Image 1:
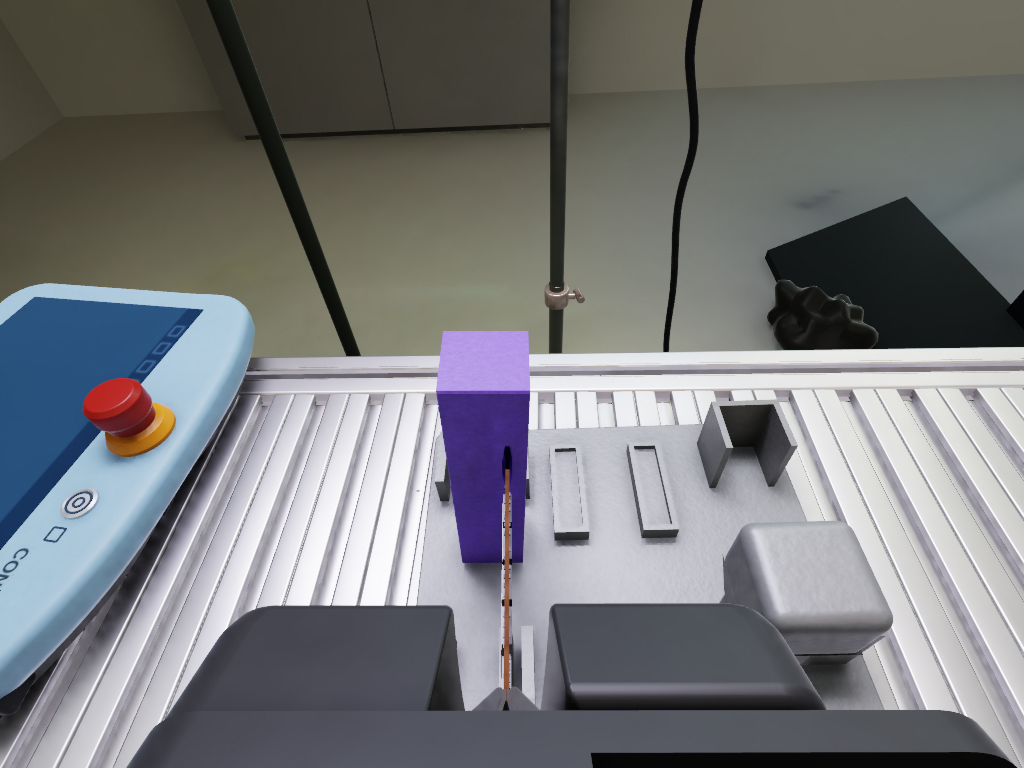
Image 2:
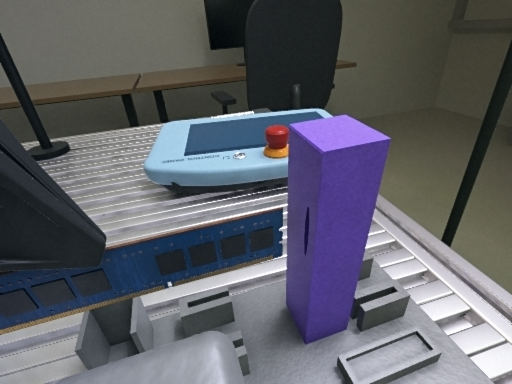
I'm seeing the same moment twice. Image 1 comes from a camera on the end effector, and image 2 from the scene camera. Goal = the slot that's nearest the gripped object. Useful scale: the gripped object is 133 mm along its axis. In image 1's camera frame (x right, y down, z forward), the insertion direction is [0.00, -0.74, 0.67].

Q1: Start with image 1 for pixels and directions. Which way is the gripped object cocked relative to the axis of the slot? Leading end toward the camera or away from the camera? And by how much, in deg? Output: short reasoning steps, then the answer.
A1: Leading end at [507, 491]
50 mm back along its center line: [507, 628]
If it were straight, that would be at [507, 628]
The difference has a component of 0.4 px toward the camera
At about 1.05 px/mm, that's 0.4 / 1.05 = 0.4 mm
Its tail end leans asin(0.4 / 50) = 0° that way
Answer: 0 degrees

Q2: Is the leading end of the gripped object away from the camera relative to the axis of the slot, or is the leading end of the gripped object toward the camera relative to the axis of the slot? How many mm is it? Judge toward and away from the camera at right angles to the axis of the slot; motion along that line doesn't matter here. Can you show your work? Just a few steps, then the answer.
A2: Image 1: leading end at [507, 491], slot at [507, 468]
Image 2: leading end at [282, 232], slot at [306, 232]
Let g be the gap along the axis, d the offset away from image 1's camera, and s the offset to the right in image 1
s ≈ 0.2 mm
In image 1 it looks 8.6 mm out along the axis: 0.84 g + 0.55 d = 8.6
In image 2 it looks -2.6 mm across the axis (down is positive): 0.7 d + 0.72 s = -2.6
Solving: g = 12.8 mm, d = -3.9 mm
Answer: Toward, 3.9 mm
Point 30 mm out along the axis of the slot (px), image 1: [507, 538]
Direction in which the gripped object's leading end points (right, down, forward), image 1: [0.00, -0.74, 0.68]
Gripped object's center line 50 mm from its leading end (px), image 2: [174, 260]
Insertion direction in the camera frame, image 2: [0.95, -0.21, 0.23]
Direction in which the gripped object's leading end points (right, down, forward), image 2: [0.95, -0.20, 0.23]
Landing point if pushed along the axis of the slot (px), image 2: [307, 226]
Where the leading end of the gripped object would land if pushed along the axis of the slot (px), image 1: [507, 463]

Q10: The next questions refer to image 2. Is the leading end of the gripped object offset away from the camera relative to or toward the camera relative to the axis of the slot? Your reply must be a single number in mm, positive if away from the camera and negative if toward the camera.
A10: -2.9

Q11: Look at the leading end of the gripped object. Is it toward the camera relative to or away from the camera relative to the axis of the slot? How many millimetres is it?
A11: Toward, 2.9 mm
